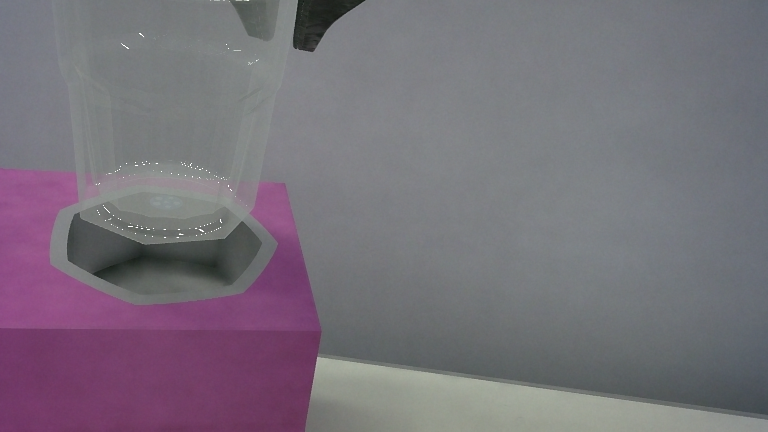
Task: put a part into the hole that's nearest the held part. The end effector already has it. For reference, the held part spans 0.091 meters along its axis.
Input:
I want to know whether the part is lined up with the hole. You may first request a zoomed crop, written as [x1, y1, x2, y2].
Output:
[0, 0, 390, 390]
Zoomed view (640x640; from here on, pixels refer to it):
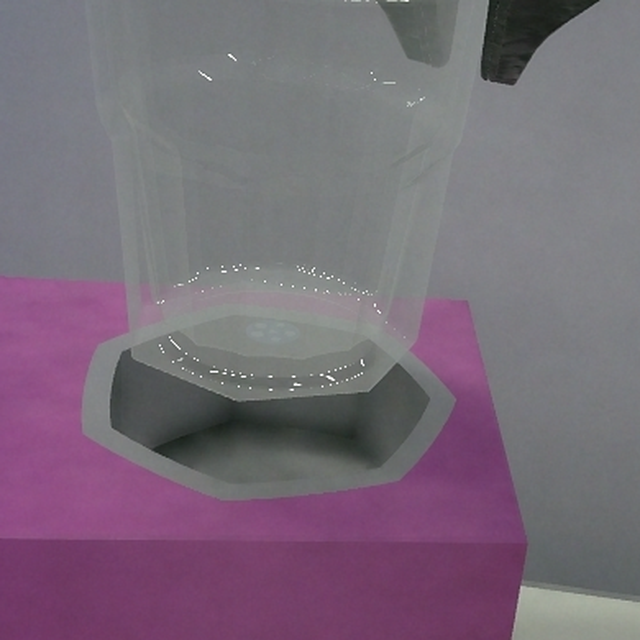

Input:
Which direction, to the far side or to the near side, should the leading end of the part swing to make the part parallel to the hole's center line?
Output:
far side

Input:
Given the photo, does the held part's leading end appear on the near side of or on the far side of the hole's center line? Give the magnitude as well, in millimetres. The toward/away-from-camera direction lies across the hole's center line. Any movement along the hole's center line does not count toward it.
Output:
far side, 0.9 mm
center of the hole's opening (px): (269, 393)
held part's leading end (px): (272, 337)
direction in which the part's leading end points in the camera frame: [-0.15, 0.89, 0.43]

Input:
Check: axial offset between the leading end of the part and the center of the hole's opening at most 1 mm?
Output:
no
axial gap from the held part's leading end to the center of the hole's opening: 14.7 mm
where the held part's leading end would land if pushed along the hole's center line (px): (269, 391)
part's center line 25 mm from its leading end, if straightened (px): (278, 241)
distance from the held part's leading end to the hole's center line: 0.9 mm
